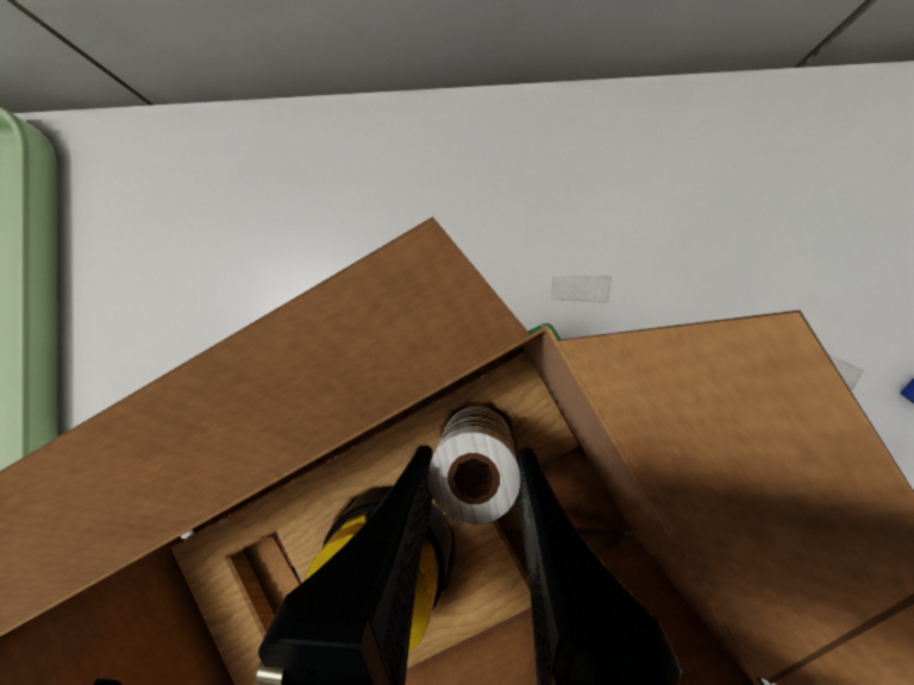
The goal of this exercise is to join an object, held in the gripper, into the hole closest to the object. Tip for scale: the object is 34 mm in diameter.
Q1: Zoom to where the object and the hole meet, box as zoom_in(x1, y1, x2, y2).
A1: zoom_in(420, 360, 550, 490)
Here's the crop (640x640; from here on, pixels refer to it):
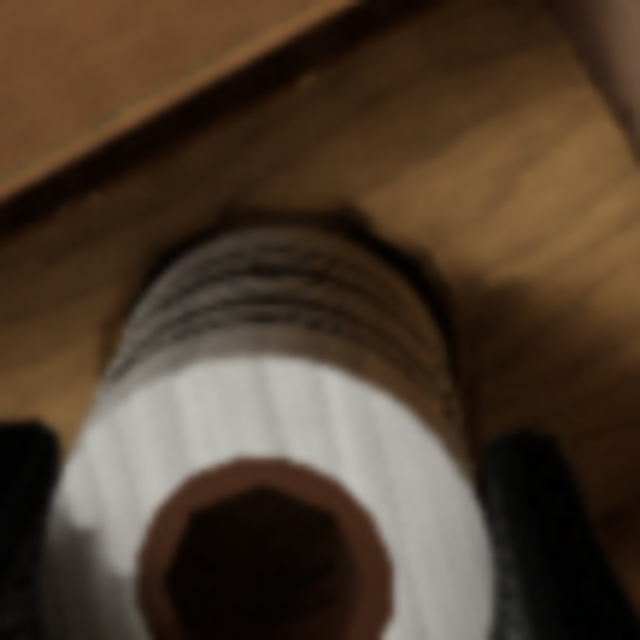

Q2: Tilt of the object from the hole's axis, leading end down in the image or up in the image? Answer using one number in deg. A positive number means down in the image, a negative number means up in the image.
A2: -3

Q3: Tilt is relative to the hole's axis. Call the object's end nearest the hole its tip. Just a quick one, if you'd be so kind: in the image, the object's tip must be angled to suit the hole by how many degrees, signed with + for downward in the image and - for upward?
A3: +3°

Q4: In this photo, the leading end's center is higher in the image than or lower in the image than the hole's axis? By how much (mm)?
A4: higher, 0.3 mm

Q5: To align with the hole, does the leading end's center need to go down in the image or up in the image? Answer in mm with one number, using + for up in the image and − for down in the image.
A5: -0.3

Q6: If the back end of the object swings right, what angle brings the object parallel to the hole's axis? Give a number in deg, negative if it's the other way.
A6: 0
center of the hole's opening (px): [287, 386]
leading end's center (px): [282, 393]
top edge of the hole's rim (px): [286, 196]
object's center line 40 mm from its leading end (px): [267, 552]
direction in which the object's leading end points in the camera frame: [0.09, -0.02, 1.00]
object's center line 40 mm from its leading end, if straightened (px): [266, 528]
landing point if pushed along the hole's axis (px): [283, 383]
